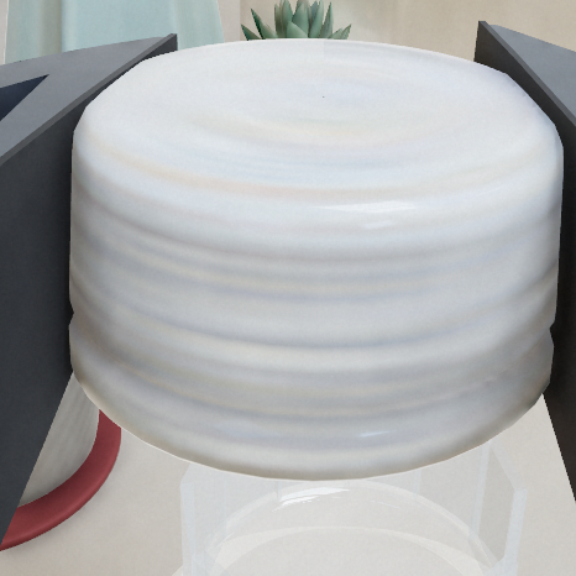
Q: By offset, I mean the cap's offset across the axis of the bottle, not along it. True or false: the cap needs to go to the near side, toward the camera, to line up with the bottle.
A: False
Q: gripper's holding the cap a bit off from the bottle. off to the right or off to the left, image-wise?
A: to the left
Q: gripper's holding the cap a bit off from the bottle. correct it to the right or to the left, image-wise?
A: to the right
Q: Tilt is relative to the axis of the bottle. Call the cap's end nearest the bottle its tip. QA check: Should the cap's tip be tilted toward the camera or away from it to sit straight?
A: The tip should be tilted 6° away from the camera.
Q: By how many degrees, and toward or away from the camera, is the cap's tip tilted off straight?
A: 6 degrees, toward the camera.
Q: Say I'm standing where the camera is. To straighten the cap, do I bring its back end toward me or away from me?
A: Toward
